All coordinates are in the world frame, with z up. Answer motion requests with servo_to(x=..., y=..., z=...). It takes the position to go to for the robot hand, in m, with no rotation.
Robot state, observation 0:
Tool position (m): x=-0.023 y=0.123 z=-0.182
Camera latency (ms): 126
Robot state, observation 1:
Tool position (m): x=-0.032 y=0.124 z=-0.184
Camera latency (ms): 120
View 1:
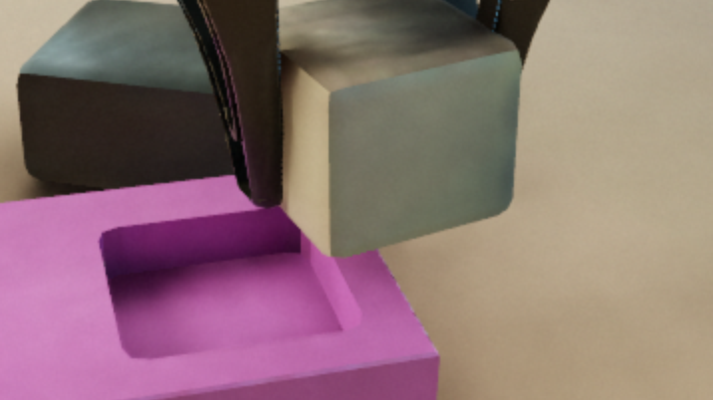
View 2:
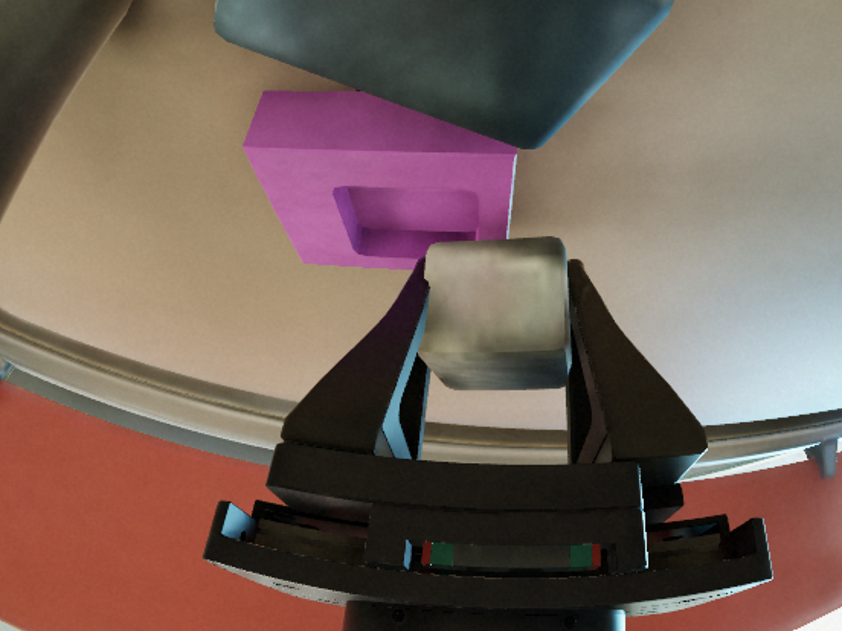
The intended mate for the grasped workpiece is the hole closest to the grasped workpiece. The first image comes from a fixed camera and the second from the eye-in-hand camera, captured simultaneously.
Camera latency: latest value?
120 ms
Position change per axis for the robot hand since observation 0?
x=-0.009 y=0.001 z=-0.002
